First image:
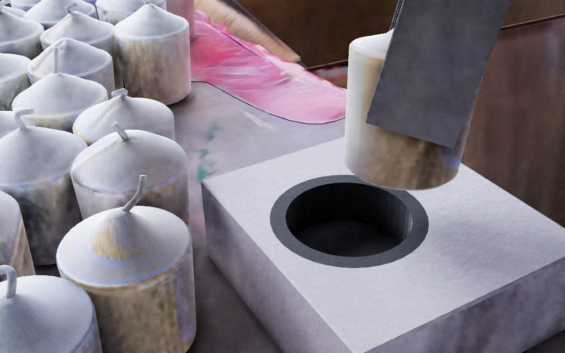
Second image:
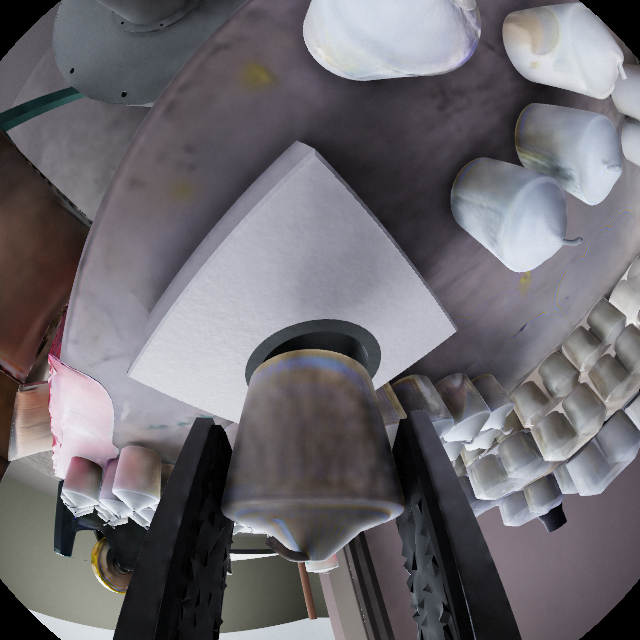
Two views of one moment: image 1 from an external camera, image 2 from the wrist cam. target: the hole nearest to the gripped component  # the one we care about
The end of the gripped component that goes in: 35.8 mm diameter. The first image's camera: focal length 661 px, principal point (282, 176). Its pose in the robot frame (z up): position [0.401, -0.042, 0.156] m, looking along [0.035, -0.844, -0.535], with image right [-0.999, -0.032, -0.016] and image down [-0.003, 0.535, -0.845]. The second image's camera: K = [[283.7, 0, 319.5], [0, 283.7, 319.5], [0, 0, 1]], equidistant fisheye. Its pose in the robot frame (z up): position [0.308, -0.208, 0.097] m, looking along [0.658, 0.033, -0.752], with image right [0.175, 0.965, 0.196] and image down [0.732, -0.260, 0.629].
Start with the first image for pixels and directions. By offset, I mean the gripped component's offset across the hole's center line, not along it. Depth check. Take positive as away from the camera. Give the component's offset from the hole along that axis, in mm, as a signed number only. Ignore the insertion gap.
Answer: +3.3
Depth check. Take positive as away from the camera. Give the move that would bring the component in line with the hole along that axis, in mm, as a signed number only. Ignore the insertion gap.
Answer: -3.3
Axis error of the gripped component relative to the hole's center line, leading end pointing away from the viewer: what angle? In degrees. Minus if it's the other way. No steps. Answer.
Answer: -9.5
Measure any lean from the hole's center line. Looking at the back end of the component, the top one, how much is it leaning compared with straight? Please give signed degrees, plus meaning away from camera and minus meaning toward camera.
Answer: +9.5°
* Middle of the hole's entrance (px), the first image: (348, 216)
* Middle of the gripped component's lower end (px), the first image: (399, 170)
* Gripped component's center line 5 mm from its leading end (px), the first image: (401, 154)
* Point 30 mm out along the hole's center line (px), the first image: (352, 133)
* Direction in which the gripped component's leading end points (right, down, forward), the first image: [-0.04, 0.92, 0.39]
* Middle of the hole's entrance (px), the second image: (315, 373)
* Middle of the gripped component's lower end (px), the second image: (311, 387)
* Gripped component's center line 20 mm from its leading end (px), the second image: (311, 452)
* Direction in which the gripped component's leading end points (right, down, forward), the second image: [-0.03, -0.62, 0.78]
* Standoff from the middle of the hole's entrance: 16.5 mm
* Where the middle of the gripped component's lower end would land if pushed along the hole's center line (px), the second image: (302, 346)
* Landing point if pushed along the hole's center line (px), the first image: (395, 214)
